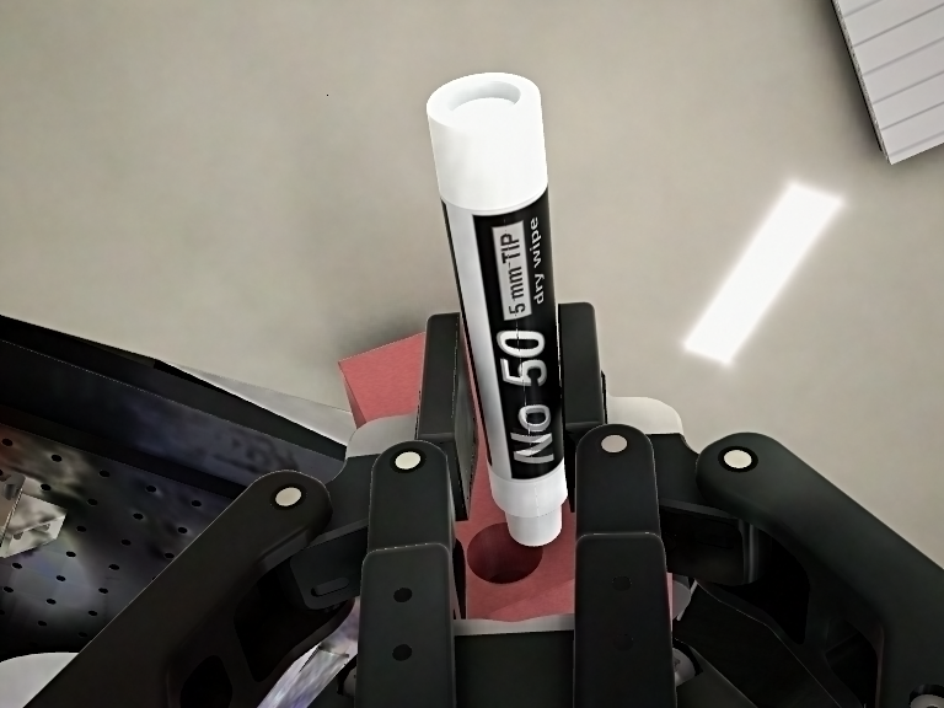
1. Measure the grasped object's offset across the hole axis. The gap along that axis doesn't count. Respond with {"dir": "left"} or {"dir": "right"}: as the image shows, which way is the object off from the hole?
{"dir": "right"}
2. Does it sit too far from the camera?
No.
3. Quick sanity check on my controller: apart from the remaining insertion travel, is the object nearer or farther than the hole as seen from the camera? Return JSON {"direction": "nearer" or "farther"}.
{"direction": "nearer"}
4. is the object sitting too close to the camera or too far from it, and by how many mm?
too close to the camera, 3.0 mm
